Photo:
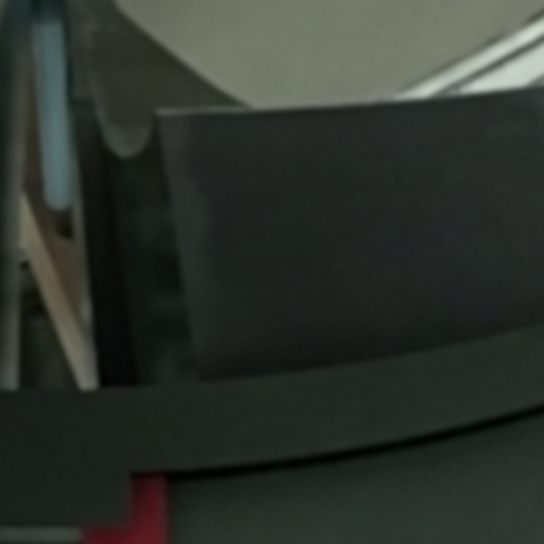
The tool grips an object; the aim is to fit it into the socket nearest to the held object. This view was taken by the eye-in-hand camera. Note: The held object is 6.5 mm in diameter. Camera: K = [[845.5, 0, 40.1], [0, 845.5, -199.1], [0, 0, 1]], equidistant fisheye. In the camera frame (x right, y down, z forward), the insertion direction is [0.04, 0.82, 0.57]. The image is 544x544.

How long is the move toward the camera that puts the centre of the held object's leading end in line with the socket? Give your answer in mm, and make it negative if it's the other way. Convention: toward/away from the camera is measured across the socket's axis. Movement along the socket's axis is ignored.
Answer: +6.1

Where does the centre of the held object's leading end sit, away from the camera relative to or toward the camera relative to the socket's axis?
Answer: Away

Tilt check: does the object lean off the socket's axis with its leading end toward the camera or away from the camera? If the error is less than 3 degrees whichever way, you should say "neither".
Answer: neither

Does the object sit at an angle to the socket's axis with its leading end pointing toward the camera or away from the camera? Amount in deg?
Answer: 0 degrees
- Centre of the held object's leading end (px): (59, 199)
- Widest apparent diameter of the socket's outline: 34 px
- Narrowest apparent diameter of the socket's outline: 29 px
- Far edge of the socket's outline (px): (68, 210)
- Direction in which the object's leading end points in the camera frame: [0.04, 0.82, 0.58]
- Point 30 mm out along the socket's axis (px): (67, 165)
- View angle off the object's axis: 28 degrees
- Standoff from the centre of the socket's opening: 2.9 mm
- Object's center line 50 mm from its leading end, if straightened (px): (53, 83)
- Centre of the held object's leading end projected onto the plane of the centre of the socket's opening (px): (59, 204)
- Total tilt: 0 degrees
